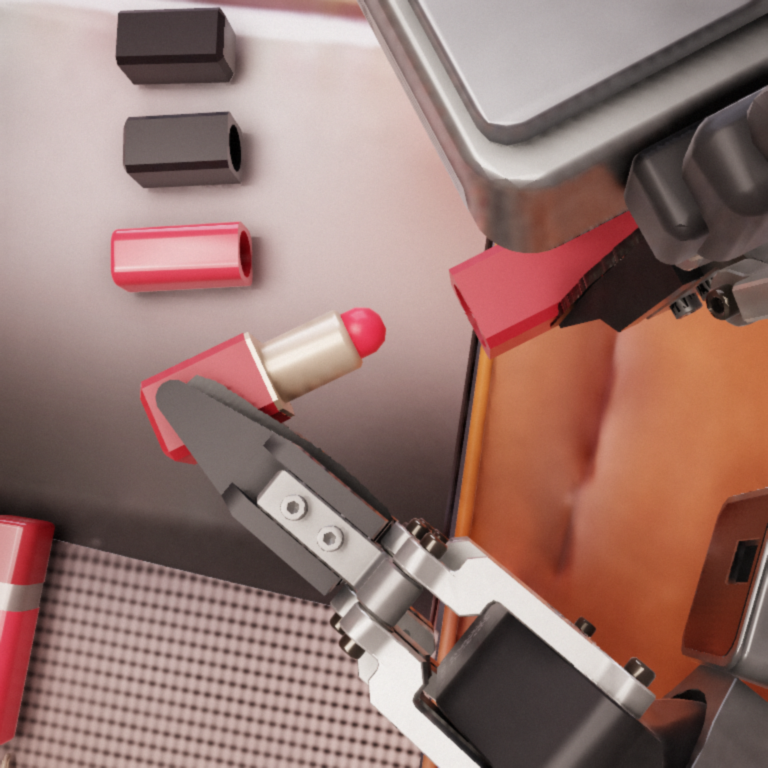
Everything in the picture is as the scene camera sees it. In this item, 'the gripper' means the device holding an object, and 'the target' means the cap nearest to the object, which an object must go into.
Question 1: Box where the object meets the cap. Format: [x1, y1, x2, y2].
[190, 90, 590, 490]
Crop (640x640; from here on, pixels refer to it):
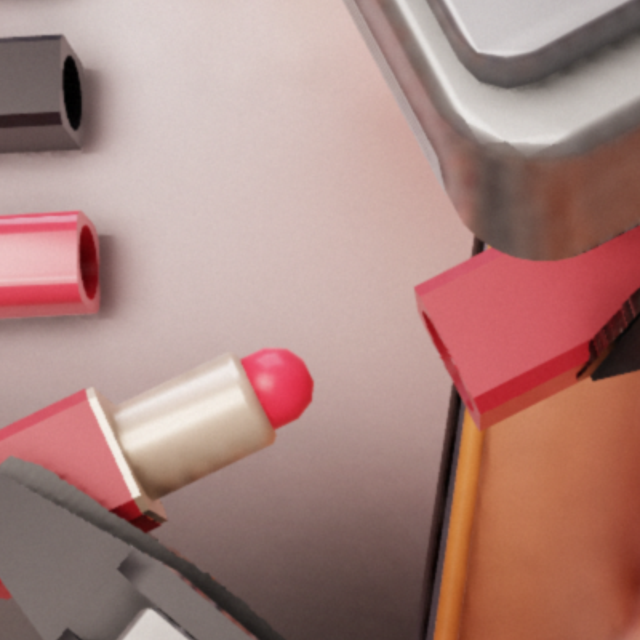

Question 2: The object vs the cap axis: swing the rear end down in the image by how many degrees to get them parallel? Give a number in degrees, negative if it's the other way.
1

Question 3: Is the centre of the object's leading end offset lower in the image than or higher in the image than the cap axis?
higher

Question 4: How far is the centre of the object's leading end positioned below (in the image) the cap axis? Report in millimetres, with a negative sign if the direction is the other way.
-8.1

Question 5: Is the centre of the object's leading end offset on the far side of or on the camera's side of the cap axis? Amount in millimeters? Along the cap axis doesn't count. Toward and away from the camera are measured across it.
Unclear from this view: somewhere between 3.0 mm to the far side and 17.0 mm to the far side. A closer look or another angle would help.
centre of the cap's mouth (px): (447,361)
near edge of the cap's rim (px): (452,360)
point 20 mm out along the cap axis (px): (325,423)
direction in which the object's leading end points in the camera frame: [0.90, -0.43, -0.01]
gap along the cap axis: 18.8 mm
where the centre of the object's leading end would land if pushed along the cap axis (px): (420,313)
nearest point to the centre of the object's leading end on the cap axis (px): (332,419)
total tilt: 2°
